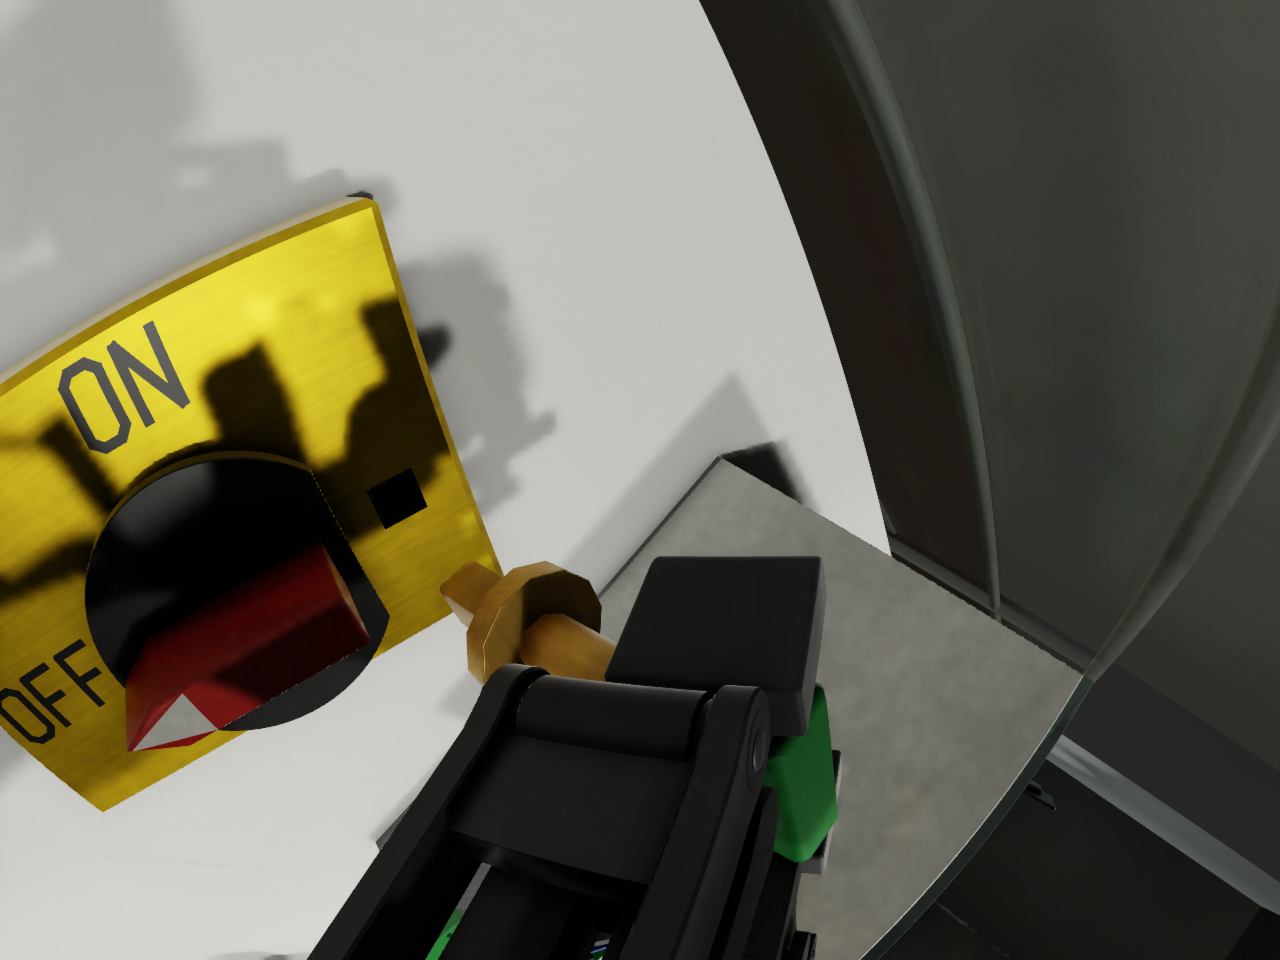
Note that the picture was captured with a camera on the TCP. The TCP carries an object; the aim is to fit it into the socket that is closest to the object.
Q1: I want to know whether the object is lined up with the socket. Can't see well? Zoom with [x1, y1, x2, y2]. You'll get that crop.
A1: [200, 400, 540, 740]
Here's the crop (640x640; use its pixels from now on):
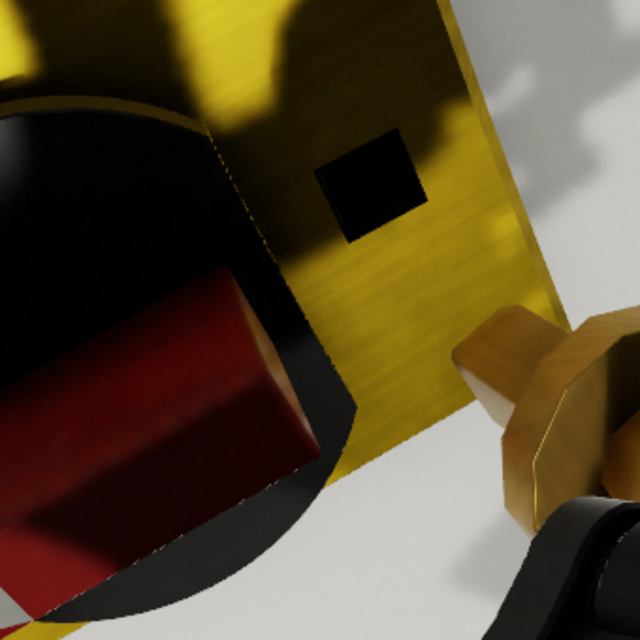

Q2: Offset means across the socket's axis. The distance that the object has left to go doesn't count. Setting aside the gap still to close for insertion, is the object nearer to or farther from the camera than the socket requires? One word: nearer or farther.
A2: farther

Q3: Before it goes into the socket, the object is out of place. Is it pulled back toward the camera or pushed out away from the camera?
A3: Pushed out

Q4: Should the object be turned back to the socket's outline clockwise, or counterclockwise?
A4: clockwise

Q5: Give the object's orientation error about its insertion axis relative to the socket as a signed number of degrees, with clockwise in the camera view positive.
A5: -5°

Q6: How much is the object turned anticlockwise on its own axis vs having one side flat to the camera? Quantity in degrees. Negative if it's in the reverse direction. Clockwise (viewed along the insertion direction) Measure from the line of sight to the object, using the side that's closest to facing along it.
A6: -19

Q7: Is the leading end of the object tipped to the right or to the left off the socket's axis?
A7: left

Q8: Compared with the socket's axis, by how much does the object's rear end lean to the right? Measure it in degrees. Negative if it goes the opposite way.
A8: 12

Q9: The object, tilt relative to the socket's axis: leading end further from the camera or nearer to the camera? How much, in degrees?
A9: 7° further

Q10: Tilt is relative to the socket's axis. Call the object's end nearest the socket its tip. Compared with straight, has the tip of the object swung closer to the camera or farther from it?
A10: farther

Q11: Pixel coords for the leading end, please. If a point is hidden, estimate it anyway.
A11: (490, 352)

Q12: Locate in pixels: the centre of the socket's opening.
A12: (372, 186)

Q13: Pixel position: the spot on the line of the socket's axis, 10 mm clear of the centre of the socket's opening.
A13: (396, 223)

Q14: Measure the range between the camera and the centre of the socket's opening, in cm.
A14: 14.7 cm

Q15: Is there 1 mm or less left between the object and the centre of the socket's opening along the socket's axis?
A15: no

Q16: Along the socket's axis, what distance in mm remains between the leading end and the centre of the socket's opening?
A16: 36.0 mm

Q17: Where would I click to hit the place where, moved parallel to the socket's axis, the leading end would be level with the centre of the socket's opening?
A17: (381, 195)

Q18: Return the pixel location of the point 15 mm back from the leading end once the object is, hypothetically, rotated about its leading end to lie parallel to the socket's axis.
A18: (554, 440)

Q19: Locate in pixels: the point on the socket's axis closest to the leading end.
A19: (479, 342)

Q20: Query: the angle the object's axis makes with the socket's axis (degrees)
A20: 14
